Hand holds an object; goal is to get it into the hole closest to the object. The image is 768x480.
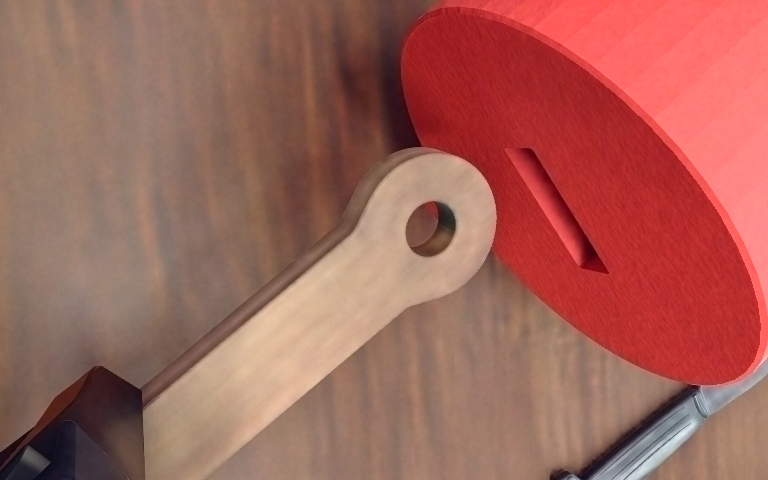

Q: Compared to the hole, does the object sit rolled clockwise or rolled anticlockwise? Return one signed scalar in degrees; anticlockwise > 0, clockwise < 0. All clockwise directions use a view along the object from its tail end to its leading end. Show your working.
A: Across its leading end, its midline runs from (461, 150) to (493, 204)
Matched to the hole, that would run from (458, 150) to (495, 204)
So it's rolled about 8° clockwise
Answer: -8
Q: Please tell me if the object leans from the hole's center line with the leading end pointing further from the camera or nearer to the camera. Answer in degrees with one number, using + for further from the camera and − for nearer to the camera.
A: -4
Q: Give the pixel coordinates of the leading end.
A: (477, 177)
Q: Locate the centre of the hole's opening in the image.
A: (556, 211)
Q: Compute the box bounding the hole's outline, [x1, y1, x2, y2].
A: [503, 148, 610, 274]
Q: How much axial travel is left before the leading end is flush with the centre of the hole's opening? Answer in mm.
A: 6.8 mm
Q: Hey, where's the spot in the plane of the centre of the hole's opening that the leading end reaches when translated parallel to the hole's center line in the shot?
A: (505, 153)
